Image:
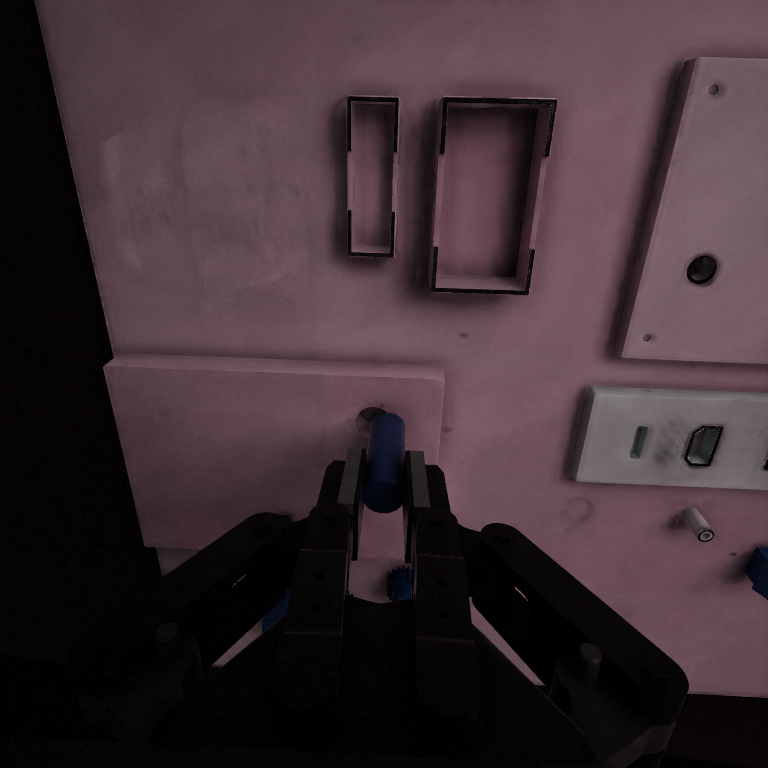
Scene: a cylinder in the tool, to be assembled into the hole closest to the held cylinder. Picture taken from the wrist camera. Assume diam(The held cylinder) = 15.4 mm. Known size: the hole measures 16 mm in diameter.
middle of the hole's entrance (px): (373, 423)
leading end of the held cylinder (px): (388, 427)
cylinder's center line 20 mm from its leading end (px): (386, 452)
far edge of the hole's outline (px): (372, 438)
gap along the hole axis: 5.3 mm
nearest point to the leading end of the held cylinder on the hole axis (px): (372, 429)
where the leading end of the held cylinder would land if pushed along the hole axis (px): (388, 421)
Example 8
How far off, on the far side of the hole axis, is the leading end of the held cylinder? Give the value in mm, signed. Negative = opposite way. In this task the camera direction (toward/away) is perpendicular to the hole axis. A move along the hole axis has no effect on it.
-1.8
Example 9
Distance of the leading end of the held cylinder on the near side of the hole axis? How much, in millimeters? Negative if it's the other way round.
+1.8
